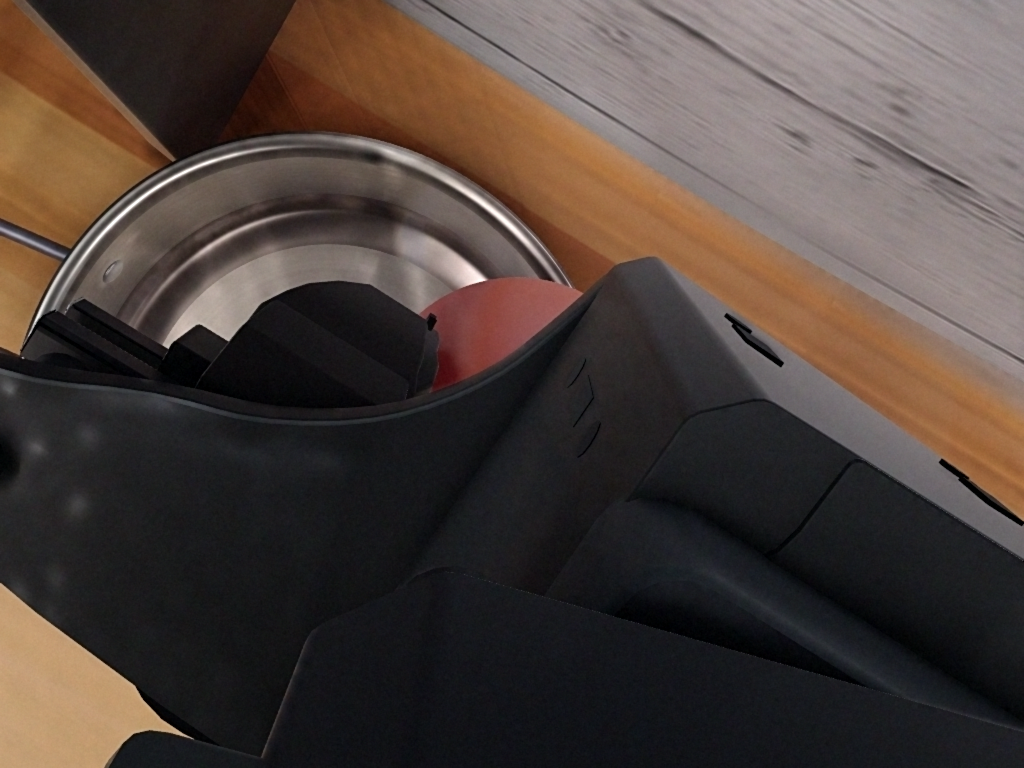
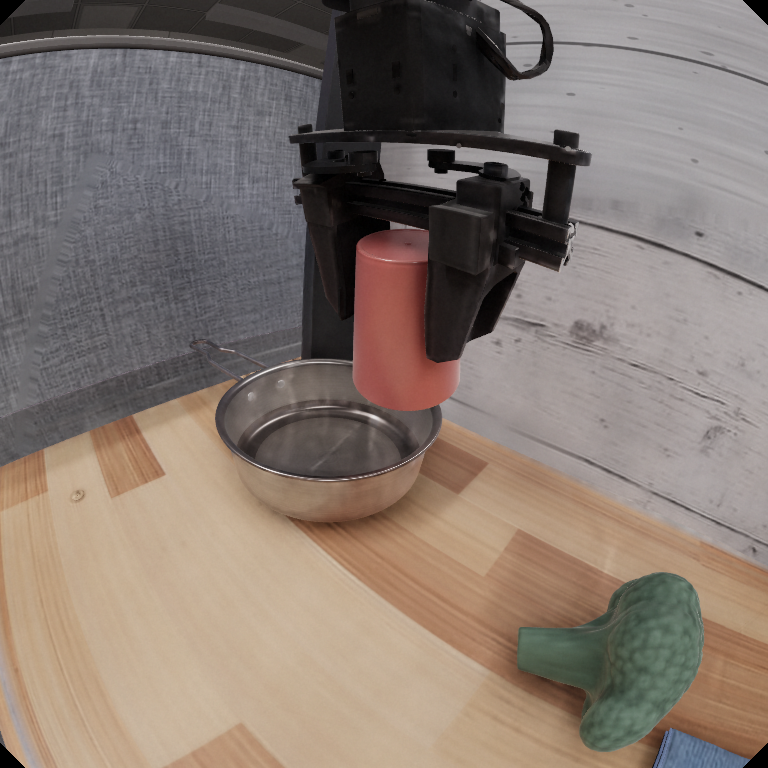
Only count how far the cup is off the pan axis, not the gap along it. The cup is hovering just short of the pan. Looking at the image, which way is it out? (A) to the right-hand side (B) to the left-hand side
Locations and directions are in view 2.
A
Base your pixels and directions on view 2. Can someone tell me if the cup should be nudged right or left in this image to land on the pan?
It should be nudged left.
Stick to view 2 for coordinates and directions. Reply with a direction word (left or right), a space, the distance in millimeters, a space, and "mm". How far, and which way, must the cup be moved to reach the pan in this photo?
left 31.0 mm
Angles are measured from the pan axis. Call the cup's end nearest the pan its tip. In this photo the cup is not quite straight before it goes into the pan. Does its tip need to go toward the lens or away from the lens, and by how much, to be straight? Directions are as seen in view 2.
Toward the lens, 15°
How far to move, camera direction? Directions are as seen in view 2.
4.5 mm away from the camera.
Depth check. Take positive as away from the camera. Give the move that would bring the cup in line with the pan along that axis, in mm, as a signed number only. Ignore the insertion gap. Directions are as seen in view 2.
+4.5
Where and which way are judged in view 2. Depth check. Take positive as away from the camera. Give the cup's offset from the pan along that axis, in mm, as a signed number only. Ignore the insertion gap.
-4.5
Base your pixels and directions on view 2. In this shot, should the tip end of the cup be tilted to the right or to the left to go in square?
It should be tilted to the left.
